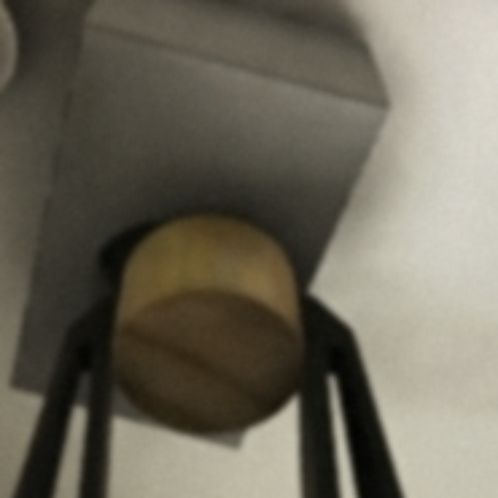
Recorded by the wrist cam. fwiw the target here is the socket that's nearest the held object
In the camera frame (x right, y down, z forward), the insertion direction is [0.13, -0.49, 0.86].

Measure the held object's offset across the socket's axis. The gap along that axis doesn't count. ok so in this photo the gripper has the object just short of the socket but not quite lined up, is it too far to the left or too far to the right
too far to the right

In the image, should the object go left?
Yes

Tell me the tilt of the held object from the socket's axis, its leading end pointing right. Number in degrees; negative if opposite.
-3

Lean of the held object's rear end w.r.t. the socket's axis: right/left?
right

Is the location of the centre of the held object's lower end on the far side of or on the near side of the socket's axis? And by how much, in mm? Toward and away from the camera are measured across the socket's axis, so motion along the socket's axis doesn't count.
6.8 mm to the near side

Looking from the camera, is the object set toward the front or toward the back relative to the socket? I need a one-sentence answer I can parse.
It is set toward the front.

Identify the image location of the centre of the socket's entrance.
[173, 294]

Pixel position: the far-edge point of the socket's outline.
[165, 360]

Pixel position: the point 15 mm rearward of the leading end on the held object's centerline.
[207, 340]

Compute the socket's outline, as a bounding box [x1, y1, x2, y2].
[87, 220, 261, 361]

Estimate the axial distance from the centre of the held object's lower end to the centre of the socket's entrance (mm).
4.9

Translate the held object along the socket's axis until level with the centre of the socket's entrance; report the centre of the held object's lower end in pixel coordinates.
[209, 271]

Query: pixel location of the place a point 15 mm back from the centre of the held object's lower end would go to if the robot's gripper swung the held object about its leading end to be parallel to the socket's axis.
[202, 339]
